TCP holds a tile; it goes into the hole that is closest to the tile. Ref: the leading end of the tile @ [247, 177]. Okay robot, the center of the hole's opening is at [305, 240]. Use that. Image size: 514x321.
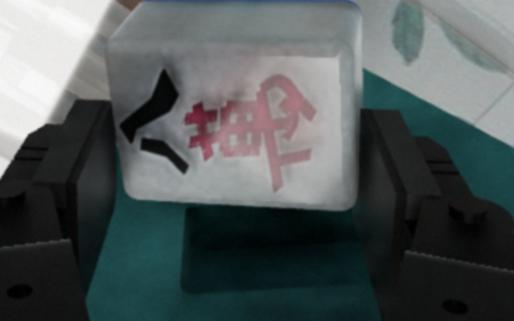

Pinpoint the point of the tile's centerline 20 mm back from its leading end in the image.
[239, 84]

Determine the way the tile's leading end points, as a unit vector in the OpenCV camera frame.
[0.08, 0.92, 0.39]

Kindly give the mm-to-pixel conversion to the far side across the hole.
3.3

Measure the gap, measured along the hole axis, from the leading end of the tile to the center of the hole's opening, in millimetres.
13.2 mm

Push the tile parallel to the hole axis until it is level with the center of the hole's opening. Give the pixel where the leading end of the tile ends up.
[251, 232]

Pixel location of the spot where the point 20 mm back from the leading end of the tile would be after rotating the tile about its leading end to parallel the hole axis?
[239, 87]

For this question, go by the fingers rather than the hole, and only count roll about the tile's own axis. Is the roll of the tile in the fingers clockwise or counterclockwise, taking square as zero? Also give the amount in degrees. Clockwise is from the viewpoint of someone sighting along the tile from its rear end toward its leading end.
clockwise, 11.1°

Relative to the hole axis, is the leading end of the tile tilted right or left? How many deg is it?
right, 0.2°

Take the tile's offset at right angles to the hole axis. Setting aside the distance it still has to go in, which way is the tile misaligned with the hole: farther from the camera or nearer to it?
Farther

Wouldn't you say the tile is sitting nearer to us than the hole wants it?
No

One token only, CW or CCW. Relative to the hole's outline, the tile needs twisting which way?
CCW

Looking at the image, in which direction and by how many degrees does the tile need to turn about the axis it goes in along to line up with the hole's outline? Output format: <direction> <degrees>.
counterclockwise 12.1

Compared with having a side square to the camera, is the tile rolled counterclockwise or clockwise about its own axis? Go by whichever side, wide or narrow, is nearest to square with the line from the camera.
clockwise

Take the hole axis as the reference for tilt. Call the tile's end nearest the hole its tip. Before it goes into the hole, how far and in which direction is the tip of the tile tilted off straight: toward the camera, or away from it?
2.4° toward the camera

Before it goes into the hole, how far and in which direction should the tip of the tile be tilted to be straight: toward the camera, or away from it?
2.4° away from the camera
